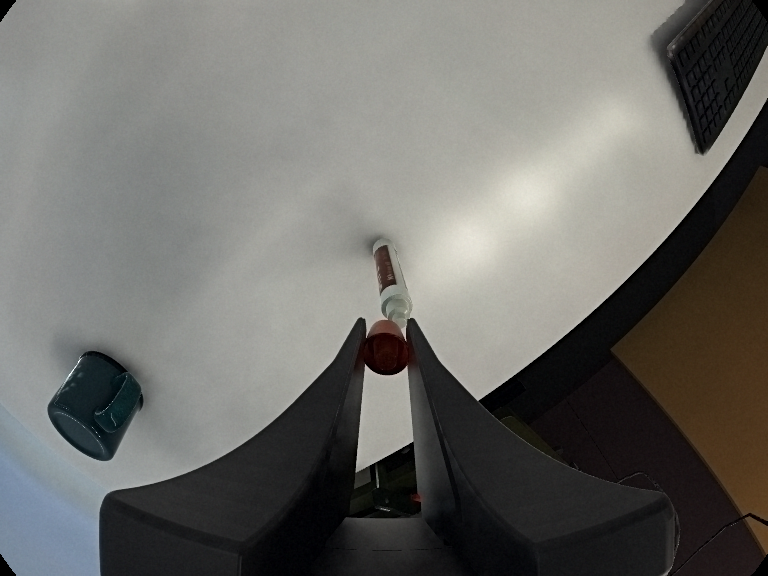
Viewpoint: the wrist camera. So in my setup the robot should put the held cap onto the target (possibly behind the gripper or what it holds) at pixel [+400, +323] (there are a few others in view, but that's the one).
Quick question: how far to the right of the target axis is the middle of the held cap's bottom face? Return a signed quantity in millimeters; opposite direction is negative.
-8

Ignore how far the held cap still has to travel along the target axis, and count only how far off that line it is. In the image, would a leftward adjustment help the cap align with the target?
No

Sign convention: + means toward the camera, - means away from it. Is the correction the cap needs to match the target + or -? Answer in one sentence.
The correction is -.

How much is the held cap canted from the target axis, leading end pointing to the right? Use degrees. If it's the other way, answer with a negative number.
7

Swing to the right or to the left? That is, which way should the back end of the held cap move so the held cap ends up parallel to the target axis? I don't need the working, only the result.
Right

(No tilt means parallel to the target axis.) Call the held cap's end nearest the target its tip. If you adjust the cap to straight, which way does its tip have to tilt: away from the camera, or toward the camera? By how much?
Toward the camera, 15 degrees

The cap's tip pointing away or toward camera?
away

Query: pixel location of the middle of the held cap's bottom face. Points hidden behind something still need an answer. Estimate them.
(385, 334)

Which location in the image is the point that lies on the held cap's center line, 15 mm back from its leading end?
(383, 348)

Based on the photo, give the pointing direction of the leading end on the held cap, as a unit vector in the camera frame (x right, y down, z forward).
[0.06, -0.25, 0.97]

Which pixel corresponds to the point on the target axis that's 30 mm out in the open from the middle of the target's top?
(411, 362)

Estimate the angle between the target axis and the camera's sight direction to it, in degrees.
35

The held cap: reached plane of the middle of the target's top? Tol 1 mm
No

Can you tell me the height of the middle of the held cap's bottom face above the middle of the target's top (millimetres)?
15

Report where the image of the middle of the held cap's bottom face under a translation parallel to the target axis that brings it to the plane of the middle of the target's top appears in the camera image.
(382, 316)
